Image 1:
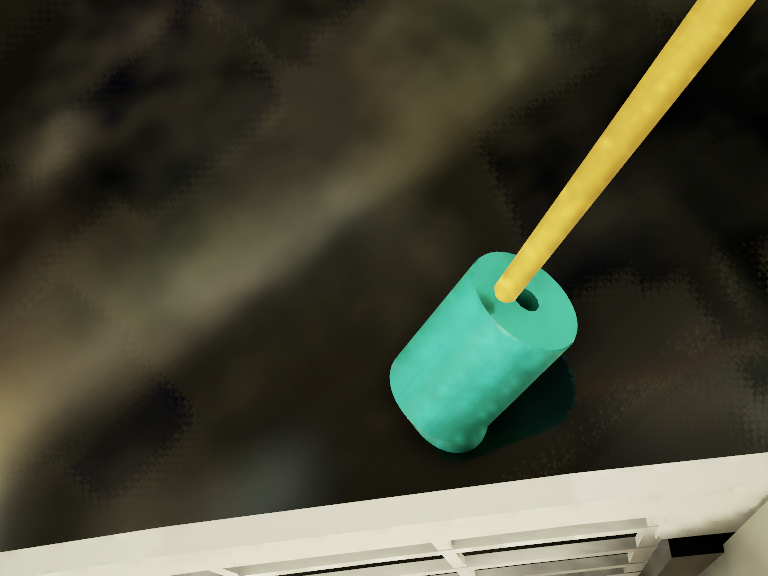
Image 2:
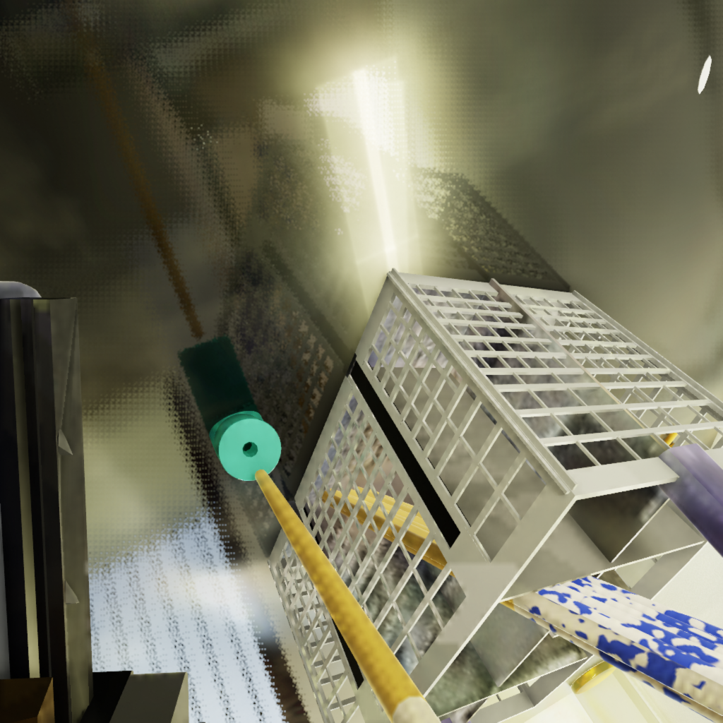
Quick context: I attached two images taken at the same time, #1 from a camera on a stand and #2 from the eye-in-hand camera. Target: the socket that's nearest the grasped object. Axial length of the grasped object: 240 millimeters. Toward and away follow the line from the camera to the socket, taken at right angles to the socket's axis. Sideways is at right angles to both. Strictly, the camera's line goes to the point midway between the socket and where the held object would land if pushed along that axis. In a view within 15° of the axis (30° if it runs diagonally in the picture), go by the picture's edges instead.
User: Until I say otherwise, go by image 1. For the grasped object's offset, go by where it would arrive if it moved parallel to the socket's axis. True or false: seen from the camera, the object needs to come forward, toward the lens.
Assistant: False
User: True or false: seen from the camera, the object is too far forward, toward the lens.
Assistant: True
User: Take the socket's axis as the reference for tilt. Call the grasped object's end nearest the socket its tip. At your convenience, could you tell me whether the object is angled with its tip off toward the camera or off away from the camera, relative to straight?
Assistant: Away
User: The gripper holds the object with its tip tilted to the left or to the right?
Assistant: The tip is tilted to the right.
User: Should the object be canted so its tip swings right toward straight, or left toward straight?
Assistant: Left
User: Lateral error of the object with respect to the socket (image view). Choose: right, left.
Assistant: Left
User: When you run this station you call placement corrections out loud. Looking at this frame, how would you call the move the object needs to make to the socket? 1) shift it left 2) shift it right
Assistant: 2
